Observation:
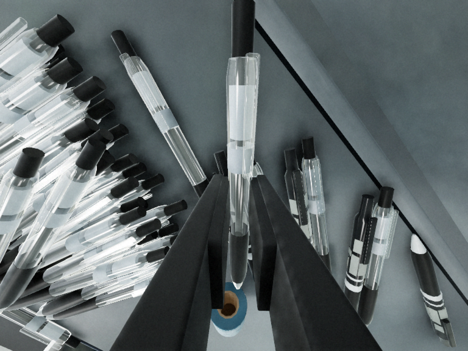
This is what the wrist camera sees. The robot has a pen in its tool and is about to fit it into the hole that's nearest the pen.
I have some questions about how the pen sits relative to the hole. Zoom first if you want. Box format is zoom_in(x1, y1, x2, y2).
zoom_in(180, 240, 280, 340)
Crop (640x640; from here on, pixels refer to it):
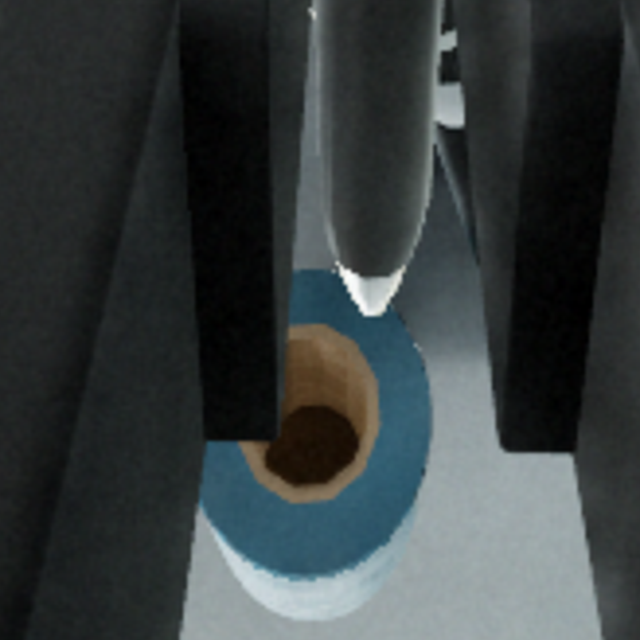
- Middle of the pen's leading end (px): (371, 306)
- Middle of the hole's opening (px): (307, 408)
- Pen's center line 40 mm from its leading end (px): (376, 64)
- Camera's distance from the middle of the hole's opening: 13.6 cm
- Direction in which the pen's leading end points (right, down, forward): [0.00, 0.87, 0.49]
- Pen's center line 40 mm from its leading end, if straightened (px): (377, 154)
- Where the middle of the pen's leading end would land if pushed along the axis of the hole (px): (371, 311)
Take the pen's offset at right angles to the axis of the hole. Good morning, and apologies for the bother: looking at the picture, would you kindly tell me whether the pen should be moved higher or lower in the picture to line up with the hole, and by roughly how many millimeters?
Lower, by 8 mm
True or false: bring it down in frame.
True
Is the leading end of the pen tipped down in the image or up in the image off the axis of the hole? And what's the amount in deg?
Down, 11°
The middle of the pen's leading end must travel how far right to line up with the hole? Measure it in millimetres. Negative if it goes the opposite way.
-7
